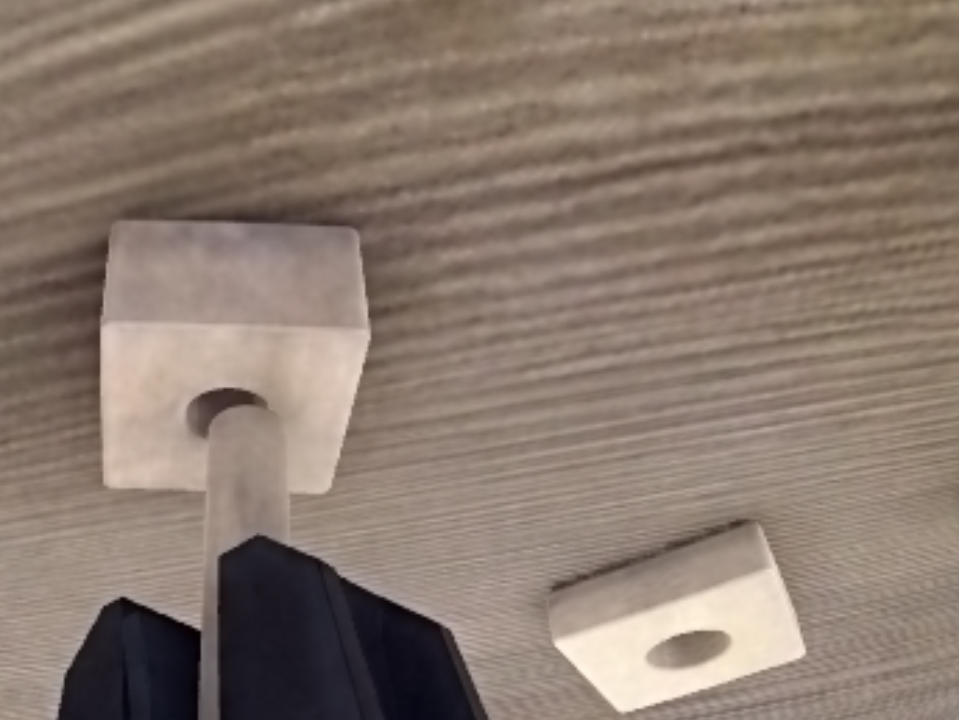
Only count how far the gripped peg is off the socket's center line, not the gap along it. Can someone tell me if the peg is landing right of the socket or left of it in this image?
It's landing right of it.
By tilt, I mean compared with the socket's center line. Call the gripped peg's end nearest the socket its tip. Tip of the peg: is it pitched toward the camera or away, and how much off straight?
Away, 4.4°
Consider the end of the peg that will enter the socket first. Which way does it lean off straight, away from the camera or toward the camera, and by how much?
Away from the camera, 4.4°
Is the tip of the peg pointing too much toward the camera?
No
